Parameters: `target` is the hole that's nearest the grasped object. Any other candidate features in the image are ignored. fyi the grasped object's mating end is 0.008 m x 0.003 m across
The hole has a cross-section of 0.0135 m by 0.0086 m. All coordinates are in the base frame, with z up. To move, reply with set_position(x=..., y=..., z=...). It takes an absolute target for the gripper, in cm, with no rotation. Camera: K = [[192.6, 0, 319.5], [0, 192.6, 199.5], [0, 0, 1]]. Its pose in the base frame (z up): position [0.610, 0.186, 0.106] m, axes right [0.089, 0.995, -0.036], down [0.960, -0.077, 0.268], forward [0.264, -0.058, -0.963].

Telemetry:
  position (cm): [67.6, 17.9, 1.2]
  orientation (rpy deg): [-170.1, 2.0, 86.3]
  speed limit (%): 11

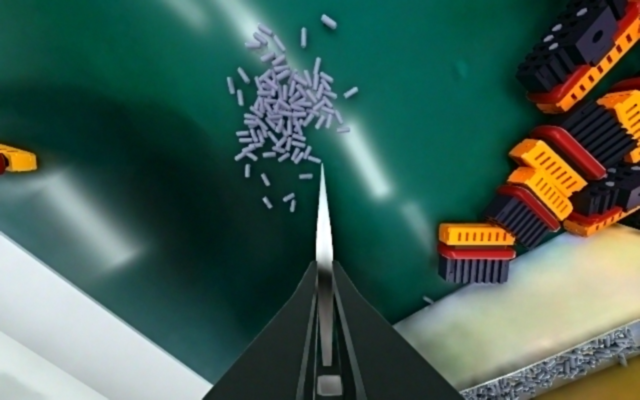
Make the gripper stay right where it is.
set_position(x=67.6, y=17.9, z=1.2)
